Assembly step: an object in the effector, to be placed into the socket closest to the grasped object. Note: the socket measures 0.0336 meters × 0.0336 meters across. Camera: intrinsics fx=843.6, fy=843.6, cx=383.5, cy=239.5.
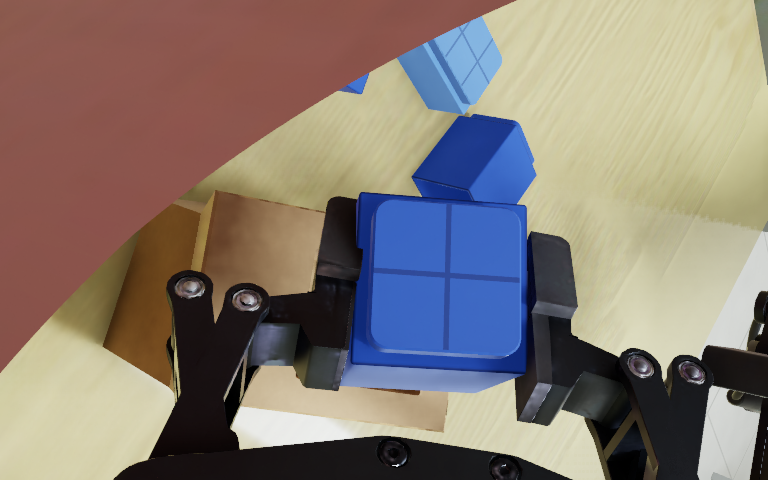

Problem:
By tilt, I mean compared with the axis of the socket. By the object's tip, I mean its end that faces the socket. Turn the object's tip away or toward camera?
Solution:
toward

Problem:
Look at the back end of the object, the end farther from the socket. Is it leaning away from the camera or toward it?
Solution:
Toward it

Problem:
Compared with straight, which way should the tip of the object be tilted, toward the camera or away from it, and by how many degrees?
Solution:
Toward the camera, 9°

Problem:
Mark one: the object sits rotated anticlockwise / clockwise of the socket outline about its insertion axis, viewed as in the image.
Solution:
anticlockwise

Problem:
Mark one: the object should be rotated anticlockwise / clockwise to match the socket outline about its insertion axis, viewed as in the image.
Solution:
clockwise

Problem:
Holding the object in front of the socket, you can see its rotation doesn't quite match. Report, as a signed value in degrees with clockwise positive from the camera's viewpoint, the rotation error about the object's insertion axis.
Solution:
-4 degrees

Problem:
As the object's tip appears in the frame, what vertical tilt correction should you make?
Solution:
Tip tilted up

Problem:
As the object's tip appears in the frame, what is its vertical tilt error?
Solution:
Tip tilted down

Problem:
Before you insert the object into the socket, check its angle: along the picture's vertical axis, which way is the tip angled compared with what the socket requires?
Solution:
Down

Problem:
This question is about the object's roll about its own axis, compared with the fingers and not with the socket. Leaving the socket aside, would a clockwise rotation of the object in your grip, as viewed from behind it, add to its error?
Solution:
No

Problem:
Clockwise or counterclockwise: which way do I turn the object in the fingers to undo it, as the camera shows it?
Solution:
clockwise

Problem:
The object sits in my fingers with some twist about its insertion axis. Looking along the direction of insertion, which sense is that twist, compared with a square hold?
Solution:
Counterclockwise
